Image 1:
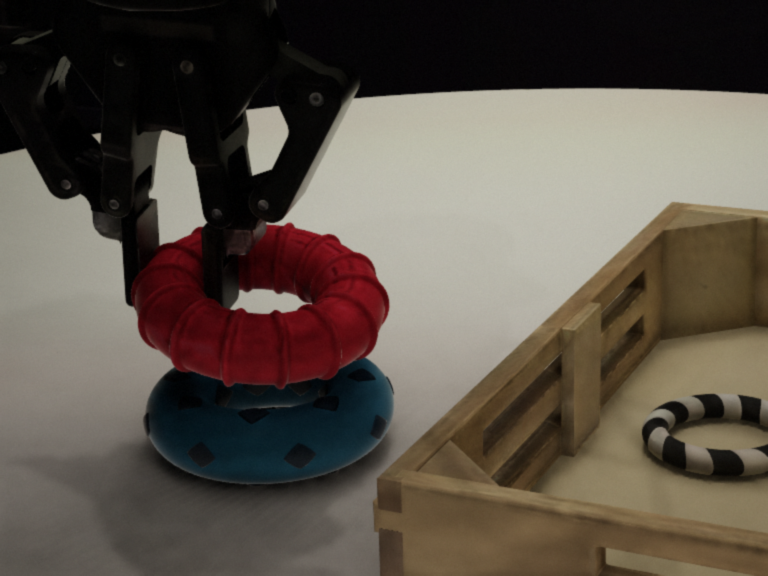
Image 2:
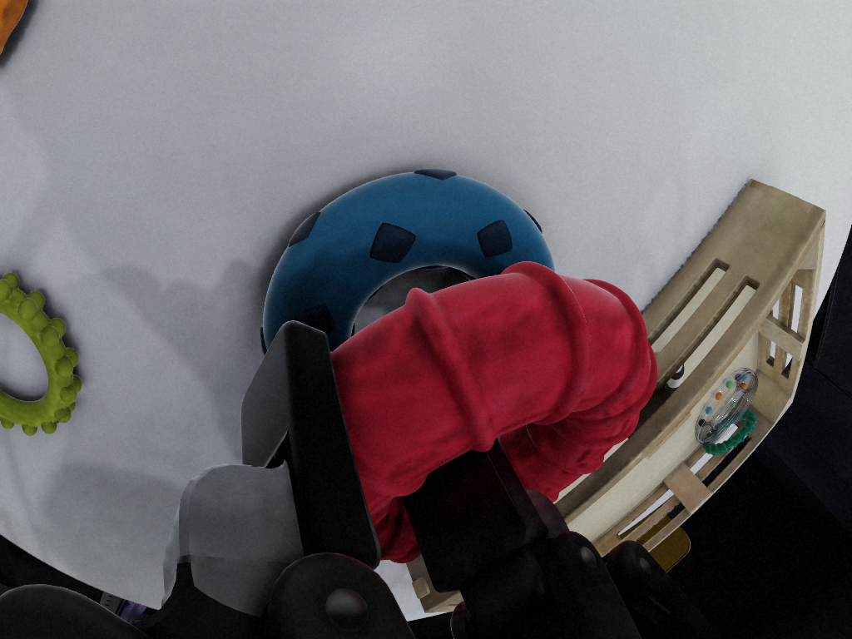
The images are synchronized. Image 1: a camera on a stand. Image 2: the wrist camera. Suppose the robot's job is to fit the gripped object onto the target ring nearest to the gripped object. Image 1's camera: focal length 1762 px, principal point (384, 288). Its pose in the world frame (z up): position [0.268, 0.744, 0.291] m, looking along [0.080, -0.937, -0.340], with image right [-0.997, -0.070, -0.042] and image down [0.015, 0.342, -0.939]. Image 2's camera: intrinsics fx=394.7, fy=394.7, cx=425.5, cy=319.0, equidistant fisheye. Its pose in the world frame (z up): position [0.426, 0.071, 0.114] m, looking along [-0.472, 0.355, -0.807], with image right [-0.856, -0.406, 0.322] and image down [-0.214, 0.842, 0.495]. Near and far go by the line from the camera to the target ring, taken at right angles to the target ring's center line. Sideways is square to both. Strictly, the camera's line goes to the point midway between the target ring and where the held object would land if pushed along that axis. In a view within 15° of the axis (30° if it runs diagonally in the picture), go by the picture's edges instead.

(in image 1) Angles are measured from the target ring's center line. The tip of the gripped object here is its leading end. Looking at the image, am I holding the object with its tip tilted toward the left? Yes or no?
Yes
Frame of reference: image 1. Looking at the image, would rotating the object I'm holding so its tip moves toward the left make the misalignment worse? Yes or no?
Yes
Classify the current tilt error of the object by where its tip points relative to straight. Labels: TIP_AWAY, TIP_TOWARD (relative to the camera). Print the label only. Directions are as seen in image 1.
TIP_AWAY
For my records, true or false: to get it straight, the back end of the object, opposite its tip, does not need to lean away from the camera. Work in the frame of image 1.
False
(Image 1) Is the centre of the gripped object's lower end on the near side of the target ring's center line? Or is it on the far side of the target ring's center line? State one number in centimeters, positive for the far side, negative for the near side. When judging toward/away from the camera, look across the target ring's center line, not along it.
-0.3
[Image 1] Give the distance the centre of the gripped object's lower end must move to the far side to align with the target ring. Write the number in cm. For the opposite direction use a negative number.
+0.3
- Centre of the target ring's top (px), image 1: (268, 373)
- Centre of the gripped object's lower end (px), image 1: (259, 333)
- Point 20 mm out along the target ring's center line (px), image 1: (264, 325)
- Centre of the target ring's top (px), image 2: (436, 355)
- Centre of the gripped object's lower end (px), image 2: (450, 402)
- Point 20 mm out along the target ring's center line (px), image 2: (464, 400)
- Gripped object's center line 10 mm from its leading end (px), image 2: (466, 434)
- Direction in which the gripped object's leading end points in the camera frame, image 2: [-0.35, -0.65, 0.67]
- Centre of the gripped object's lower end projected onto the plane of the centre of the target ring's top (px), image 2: (427, 362)
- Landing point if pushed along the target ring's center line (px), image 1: (262, 376)
